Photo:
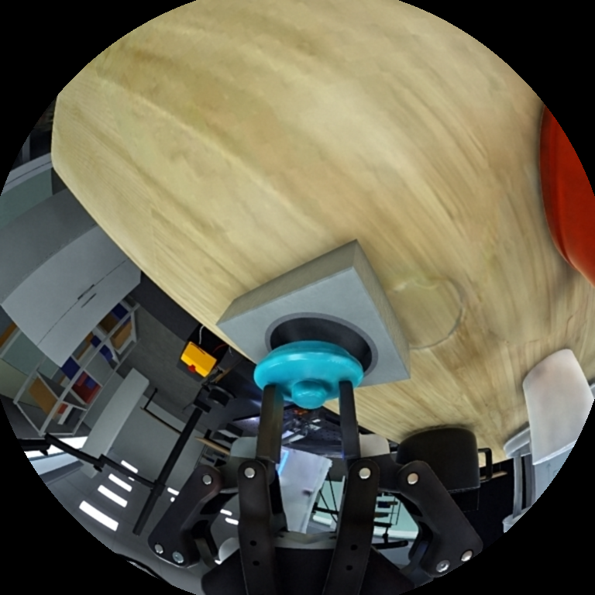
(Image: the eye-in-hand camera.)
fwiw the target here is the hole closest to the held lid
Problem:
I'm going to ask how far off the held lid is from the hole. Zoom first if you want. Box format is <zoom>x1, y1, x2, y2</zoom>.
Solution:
<zoom>210, 260, 410, 460</zoom>
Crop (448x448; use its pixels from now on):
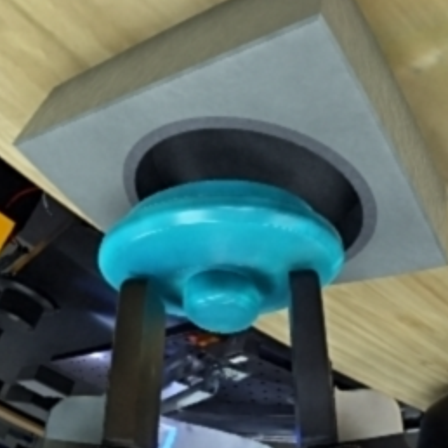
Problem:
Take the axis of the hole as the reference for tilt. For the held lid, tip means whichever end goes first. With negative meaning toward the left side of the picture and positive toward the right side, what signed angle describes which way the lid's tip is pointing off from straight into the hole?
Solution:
-16°
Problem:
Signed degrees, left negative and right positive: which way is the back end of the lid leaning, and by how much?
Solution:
+16°
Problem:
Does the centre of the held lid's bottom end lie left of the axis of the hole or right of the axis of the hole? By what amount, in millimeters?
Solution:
Left, 4 mm
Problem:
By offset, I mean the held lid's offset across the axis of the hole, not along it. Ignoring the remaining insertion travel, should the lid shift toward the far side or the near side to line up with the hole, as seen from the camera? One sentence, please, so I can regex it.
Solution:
It should shift toward the near side.
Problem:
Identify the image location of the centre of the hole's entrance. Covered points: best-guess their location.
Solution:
(244, 212)
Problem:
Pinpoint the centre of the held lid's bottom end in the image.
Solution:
(220, 236)
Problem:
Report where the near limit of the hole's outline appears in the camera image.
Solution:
(269, 133)
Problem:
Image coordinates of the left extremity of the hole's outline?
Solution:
(133, 178)
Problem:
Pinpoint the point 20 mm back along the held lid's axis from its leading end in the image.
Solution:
(221, 312)
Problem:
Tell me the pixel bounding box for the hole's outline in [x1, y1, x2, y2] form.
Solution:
[134, 128, 362, 271]
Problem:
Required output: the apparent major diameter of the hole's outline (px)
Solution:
233 px
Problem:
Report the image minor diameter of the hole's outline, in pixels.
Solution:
136 px
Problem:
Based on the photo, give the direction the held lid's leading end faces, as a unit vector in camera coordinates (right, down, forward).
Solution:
[0.02, -0.66, 0.75]
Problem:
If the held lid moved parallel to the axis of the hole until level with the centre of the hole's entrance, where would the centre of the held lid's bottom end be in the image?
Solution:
(227, 214)
